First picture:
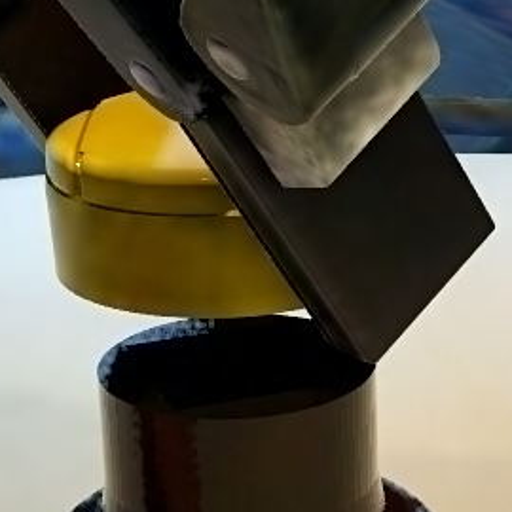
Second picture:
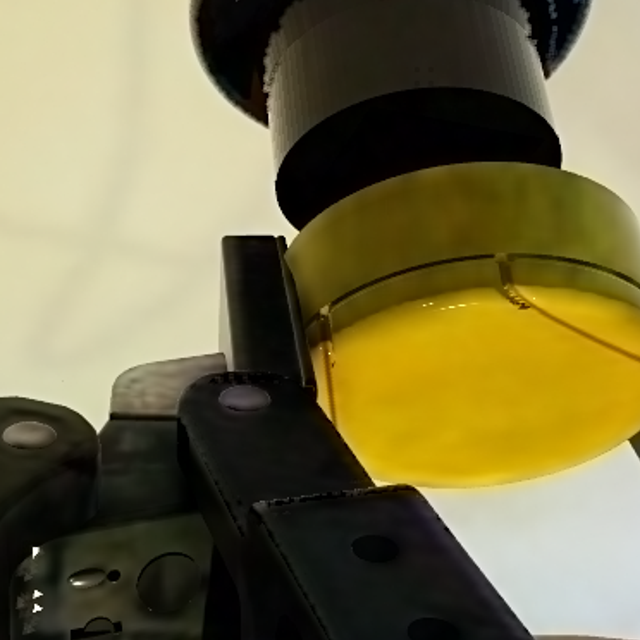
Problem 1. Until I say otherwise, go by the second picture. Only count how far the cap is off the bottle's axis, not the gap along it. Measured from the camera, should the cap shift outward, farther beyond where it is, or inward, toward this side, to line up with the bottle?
Inward
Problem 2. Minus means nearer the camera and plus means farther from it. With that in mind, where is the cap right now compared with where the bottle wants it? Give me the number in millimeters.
+2.1 mm
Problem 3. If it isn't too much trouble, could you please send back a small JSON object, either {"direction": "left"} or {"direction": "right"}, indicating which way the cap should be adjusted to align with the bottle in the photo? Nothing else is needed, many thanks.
{"direction": "left"}
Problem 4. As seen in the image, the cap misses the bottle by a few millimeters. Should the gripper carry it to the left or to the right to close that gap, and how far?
To the left, 2.7 mm
